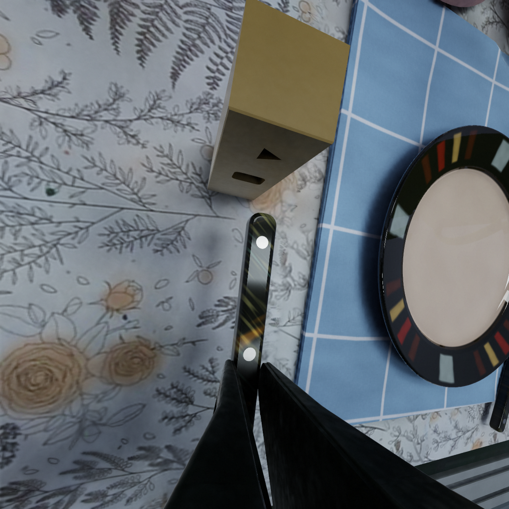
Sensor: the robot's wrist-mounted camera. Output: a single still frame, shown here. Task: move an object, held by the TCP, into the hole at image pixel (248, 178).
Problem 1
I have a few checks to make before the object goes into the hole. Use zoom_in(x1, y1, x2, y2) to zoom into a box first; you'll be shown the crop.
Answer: zoom_in(150, 140, 360, 350)
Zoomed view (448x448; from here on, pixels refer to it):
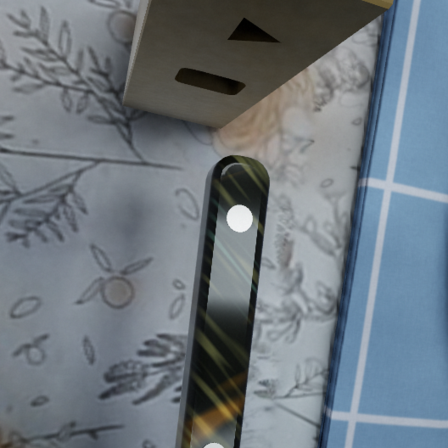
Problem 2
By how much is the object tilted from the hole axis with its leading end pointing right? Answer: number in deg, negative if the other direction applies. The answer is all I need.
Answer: -2.8
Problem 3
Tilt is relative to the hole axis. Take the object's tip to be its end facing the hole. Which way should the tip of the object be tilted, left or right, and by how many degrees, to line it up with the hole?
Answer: Right, 2.8 degrees
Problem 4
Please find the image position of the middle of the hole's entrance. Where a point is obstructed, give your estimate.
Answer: [209, 82]
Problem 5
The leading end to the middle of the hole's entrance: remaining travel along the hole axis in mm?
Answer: 17 mm
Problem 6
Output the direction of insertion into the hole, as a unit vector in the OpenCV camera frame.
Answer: [0.17, -0.99, 0.00]
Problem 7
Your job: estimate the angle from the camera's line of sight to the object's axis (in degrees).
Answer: 74.8
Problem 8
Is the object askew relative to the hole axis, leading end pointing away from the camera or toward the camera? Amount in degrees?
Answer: 5.2 degrees away
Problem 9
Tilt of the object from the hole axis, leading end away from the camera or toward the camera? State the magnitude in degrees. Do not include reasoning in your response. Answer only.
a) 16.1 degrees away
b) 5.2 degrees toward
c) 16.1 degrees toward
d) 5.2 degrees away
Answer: d
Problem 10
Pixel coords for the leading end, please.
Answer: [239, 159]
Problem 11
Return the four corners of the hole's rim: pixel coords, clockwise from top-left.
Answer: [181, 65], [248, 83], [234, 96], [173, 80]
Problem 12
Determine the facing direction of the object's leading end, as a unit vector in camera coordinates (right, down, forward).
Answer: [0.11, -0.99, 0.09]
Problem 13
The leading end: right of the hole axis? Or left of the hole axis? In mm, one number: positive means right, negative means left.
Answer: 9
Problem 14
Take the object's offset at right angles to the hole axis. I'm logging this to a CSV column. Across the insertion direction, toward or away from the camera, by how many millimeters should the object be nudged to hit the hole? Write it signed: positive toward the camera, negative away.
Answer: -7
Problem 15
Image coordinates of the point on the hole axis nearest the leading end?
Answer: [197, 157]
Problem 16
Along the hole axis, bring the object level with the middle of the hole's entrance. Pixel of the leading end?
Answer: [253, 79]
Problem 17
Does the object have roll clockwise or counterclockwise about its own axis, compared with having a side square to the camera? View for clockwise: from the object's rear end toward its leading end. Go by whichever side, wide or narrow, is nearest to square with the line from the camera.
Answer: Clockwise
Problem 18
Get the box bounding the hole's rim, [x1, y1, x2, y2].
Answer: [173, 65, 248, 96]
